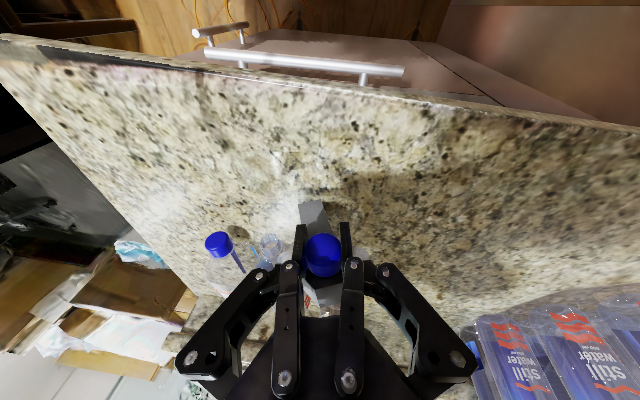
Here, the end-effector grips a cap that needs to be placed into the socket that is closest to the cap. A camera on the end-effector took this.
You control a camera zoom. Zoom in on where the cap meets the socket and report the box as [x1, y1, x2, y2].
[280, 210, 380, 310]
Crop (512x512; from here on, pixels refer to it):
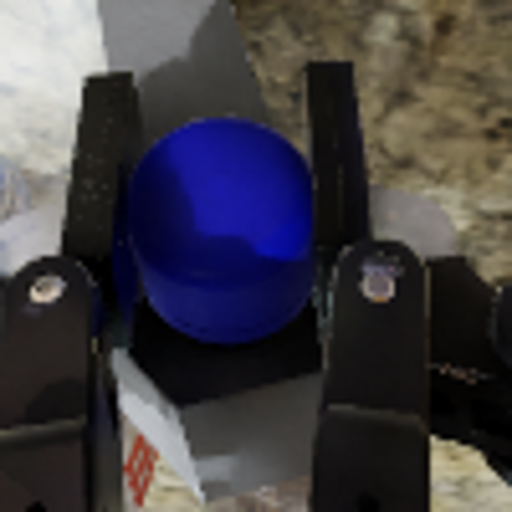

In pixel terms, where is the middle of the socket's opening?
(228, 255)

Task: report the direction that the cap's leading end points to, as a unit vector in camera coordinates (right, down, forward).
[0.11, 0.71, 0.70]

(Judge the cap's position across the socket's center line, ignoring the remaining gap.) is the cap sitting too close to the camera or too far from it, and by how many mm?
too close to the camera, 1.5 mm

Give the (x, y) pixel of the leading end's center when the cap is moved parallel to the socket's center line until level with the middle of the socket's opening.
(231, 263)

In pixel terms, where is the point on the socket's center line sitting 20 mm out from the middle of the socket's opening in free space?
(216, 184)

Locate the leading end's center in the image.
(230, 256)

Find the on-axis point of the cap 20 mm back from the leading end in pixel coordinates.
(218, 189)

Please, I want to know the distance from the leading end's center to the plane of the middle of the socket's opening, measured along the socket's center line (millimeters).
1.9 mm

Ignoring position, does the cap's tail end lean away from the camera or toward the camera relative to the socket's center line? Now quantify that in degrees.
toward, 2°

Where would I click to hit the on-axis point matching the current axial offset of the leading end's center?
(227, 248)
